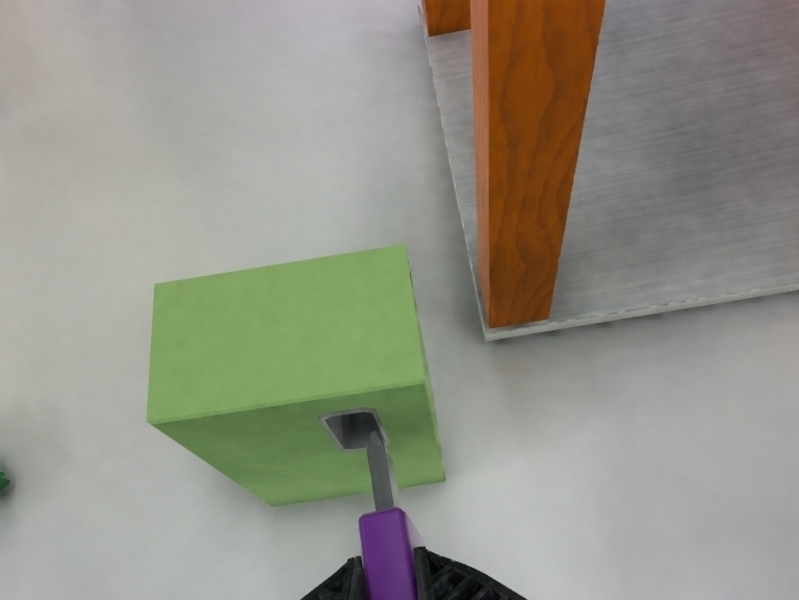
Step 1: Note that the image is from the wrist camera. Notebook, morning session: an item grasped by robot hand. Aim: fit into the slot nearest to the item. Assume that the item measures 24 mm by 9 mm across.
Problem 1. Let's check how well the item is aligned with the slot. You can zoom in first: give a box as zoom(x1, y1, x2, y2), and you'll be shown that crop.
zoom(220, 280, 540, 600)
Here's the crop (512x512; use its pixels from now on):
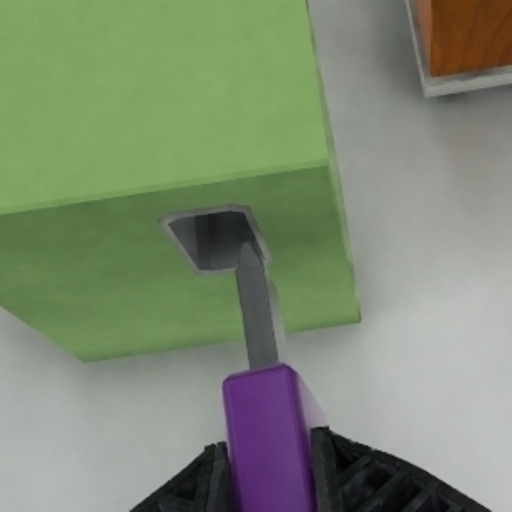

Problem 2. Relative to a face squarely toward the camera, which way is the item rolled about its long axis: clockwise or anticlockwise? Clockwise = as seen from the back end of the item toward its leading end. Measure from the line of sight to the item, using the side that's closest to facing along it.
Anticlockwise

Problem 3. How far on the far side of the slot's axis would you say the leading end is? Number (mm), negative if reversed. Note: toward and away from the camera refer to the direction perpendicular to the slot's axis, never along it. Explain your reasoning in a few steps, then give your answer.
Leading end at (251, 251), slot at (219, 243)
Gap along the axis ≈ 2.3 mm
Pushed straight in, it lands at (250, 233)
Its miss has a component of 6.0 px nearer to the camera
Scale that way ≈ 2.32 px/mm
Offset = 6.0 / 2.32 = 2.6 mm
=> -2.6

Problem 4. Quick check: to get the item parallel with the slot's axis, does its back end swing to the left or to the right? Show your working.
Leading end at (251, 251)
30 mm back along its center line: (291, 496)
If it were straight, that would be at (278, 502)
The difference has a component of 12.6 px to the right
At about 8.67 px/mm, that's 12.6 / 8.67 = 1.5 mm
Its back end leans asin(1.5 / 30) = 3° that way, so its leading end points to the left
=> Left

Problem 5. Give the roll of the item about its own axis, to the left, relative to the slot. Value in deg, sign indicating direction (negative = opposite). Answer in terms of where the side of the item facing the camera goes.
+3

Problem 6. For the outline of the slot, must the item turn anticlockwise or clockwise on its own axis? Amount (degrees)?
3° clockwise

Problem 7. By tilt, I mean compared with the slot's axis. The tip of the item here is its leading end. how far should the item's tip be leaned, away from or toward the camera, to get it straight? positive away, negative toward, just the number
-5°

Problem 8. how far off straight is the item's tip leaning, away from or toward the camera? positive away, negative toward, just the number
+5°
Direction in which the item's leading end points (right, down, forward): [-0.17, -0.82, 0.54]
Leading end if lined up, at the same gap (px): (221, 260)
